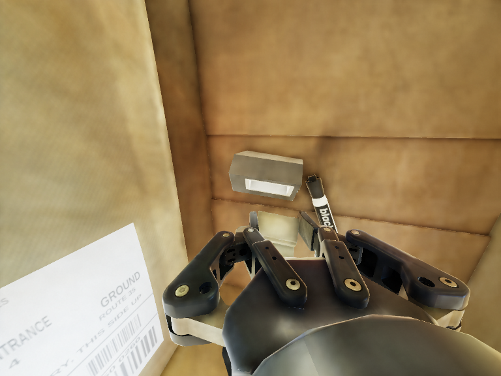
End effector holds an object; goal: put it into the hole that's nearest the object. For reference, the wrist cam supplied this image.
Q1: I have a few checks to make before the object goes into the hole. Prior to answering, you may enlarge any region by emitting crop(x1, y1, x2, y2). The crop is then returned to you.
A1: crop(210, 160, 330, 280)
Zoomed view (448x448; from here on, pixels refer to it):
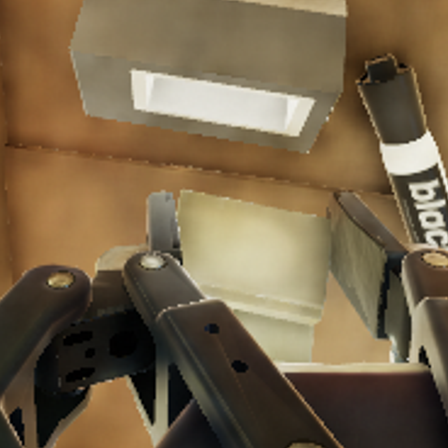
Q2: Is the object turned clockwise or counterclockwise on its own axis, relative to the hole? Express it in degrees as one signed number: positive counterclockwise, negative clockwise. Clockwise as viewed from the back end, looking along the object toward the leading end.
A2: 0
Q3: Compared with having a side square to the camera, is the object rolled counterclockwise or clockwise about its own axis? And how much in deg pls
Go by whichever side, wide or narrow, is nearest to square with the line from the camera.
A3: clockwise, 5 deg
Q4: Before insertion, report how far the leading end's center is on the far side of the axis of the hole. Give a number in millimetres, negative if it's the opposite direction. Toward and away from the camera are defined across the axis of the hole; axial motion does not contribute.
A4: 9.6
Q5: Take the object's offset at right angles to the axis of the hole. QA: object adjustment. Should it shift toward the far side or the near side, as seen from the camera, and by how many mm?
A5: Near side, 9.6 mm
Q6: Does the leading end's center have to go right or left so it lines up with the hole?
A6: left
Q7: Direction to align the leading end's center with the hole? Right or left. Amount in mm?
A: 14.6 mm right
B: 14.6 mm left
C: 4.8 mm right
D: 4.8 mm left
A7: B
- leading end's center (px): (252, 213)
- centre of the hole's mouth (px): (218, 104)
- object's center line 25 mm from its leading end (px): (240, 300)
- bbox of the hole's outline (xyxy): [145, 75, 298, 131]
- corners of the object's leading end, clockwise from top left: (181, 187), (336, 217), (319, 237), (179, 209)
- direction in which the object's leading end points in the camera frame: [0.21, -0.86, 0.46]
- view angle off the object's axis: 71 deg
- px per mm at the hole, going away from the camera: 1.6
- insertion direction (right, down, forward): [0.19, -0.87, 0.45]
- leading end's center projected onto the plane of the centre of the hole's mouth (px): (263, 125)
